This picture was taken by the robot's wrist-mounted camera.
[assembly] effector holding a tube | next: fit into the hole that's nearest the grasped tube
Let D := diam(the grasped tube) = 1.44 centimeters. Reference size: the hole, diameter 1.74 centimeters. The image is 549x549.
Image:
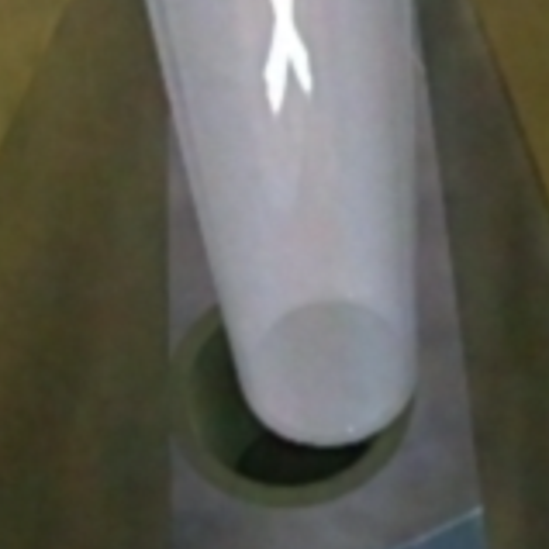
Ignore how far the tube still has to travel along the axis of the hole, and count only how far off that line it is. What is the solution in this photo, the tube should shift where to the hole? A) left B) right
A
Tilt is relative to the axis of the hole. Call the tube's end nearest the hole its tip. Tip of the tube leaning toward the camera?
Yes
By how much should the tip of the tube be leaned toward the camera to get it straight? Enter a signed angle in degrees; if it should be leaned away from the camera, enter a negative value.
-8°
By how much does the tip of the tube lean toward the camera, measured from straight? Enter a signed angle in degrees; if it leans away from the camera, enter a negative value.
8°
